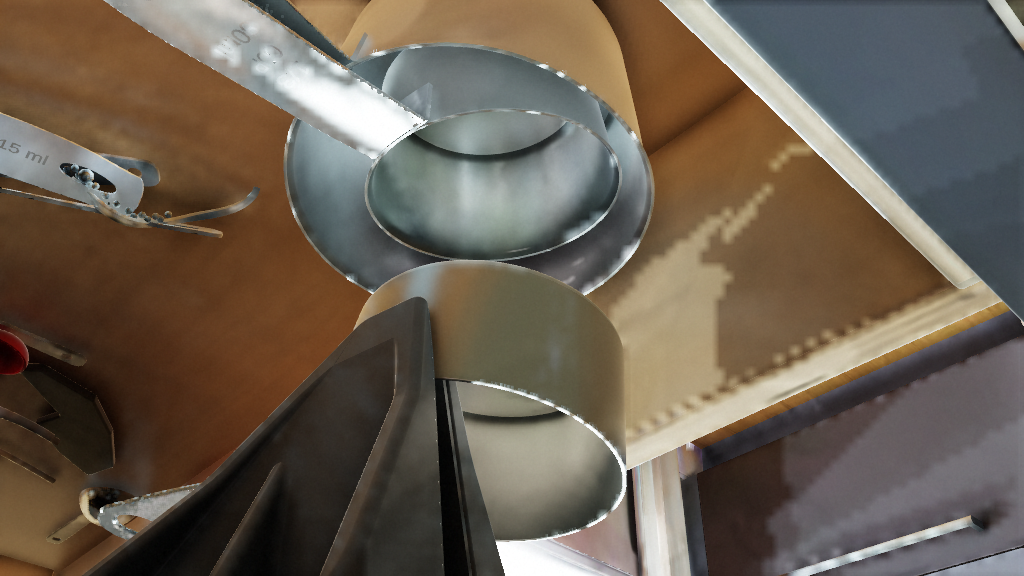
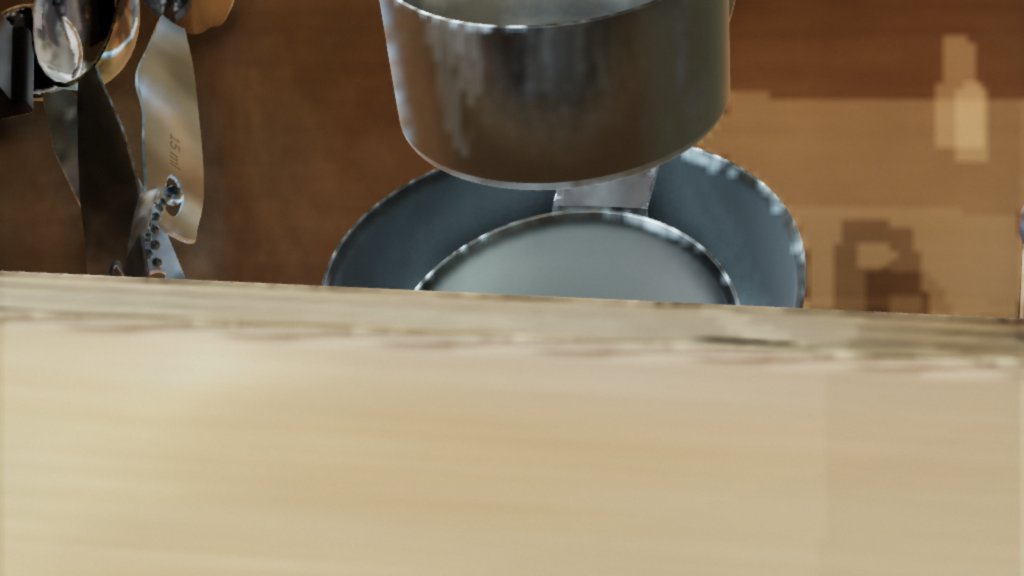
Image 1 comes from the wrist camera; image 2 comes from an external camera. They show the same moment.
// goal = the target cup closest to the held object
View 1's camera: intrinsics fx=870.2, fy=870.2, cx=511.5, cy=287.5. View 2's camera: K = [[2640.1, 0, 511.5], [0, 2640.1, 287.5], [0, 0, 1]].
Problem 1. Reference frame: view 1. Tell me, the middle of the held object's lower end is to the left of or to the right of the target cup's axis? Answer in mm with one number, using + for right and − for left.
6.0

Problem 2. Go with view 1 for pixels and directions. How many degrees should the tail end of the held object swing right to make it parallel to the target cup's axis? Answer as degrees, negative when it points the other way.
5

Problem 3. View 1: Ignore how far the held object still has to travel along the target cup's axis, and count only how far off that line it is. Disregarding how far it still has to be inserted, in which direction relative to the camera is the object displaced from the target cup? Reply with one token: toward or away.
away

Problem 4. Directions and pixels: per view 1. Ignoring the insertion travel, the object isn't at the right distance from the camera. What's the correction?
Bring it closer to the camera.

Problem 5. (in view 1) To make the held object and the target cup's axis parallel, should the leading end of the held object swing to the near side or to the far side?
near side

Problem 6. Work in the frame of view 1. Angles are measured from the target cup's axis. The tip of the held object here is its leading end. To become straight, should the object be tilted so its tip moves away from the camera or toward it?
It should be tilted so its tip moves toward the camera.
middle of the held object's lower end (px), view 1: (489, 345)
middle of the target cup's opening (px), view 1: (471, 199)
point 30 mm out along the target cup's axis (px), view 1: (463, 300)
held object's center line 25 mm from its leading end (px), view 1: (473, 451)
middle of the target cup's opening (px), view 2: (569, 282)
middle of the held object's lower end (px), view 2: (562, 110)
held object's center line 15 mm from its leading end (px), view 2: (555, 28)
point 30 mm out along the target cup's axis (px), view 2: (557, 140)
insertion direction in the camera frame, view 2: [0.08, 0.78, 0.62]
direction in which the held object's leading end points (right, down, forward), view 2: [0.08, 0.83, 0.55]
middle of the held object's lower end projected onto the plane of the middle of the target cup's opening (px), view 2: (579, 304)
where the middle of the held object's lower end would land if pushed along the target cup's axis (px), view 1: (496, 206)

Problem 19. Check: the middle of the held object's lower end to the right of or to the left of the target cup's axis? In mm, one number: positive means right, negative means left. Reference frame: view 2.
1.3

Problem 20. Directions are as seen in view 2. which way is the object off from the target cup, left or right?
right
